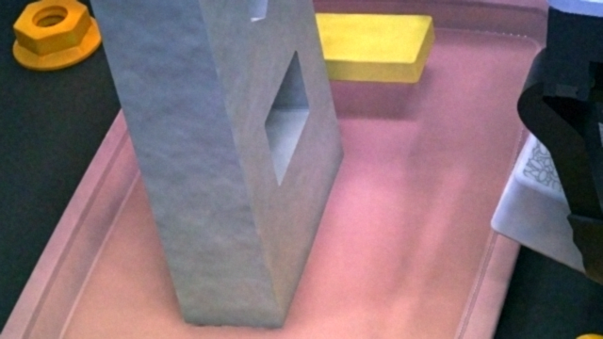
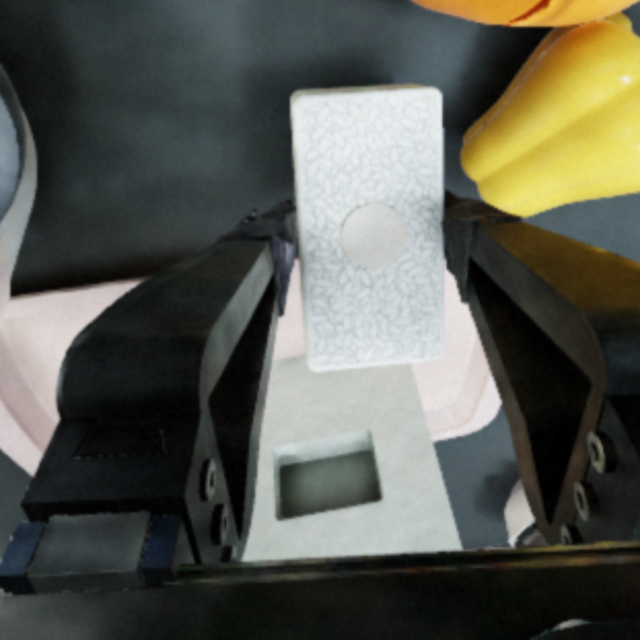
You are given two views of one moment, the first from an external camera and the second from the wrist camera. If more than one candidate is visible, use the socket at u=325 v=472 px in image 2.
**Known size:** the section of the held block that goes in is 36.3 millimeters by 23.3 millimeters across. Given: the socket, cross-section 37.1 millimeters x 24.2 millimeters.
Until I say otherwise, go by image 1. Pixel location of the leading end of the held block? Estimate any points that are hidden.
[516, 163]

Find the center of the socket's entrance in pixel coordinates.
[287, 117]

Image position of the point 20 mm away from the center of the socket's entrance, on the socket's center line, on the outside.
[352, 118]

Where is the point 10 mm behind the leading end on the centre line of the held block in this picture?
[549, 178]

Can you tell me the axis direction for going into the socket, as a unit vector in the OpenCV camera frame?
[-0.95, -0.03, 0.30]

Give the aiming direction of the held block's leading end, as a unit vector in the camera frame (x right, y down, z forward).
[-0.91, -0.41, 0.06]

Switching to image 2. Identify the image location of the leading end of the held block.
[370, 345]

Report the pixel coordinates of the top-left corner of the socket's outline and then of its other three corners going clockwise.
[272, 447], [370, 428], [384, 500], [275, 521]

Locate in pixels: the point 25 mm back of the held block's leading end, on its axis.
[366, 259]

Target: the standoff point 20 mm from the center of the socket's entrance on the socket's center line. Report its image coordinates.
[320, 446]

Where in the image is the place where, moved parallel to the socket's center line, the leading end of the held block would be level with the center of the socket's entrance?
[377, 463]

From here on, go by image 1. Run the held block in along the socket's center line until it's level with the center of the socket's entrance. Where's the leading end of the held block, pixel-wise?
[271, 156]

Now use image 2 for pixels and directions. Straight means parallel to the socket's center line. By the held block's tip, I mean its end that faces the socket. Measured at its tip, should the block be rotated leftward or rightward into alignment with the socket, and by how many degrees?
Rightward, 4°

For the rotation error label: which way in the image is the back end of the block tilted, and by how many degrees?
Right, 4°

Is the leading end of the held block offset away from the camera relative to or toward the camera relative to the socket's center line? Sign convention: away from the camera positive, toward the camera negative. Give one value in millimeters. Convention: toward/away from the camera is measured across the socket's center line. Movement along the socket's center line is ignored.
0.4

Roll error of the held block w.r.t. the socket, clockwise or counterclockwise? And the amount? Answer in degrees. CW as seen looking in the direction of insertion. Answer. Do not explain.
0°

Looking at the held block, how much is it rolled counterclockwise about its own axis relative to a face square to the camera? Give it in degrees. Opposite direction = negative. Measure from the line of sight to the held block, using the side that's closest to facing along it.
9

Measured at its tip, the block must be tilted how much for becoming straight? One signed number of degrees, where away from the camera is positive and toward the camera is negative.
+26°

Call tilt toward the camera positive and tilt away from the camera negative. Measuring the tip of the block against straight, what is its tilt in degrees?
+26°

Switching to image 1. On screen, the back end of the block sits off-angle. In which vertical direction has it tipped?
Down
